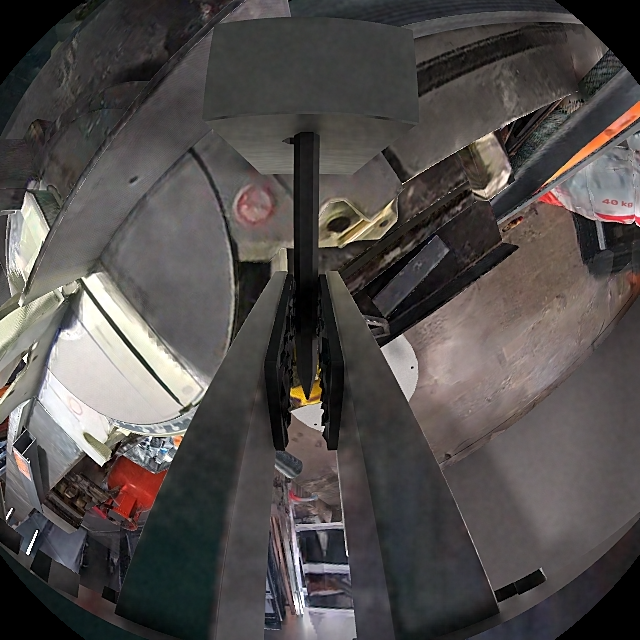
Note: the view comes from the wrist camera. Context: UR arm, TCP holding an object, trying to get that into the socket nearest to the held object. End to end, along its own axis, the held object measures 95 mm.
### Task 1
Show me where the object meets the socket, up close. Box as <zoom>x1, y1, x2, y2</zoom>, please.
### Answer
<zoom>220, 100, 380, 260</zoom>
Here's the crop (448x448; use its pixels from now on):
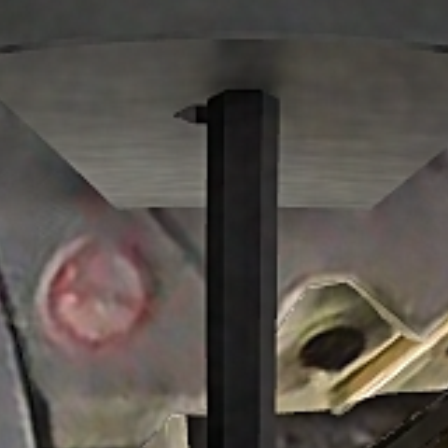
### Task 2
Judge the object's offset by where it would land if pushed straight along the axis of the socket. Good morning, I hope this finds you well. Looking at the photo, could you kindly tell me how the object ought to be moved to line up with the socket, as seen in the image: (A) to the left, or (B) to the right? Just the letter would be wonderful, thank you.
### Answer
A
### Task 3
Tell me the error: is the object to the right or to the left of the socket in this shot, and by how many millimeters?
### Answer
To the right, 3.3 millimeters
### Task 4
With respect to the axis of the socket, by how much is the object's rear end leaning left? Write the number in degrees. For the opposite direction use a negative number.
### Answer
0
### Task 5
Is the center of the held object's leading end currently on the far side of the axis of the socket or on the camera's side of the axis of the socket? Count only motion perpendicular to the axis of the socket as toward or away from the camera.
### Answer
camera's side
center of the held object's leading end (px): (243, 96)
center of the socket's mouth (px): (214, 114)
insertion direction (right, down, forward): [0.01, -0.93, -0.37]
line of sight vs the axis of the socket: 74°
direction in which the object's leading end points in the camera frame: [0.01, -0.92, -0.39]
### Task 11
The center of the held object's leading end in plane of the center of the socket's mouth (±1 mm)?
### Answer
yes
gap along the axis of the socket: 0.3 mm
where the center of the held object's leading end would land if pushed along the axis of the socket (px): (243, 94)
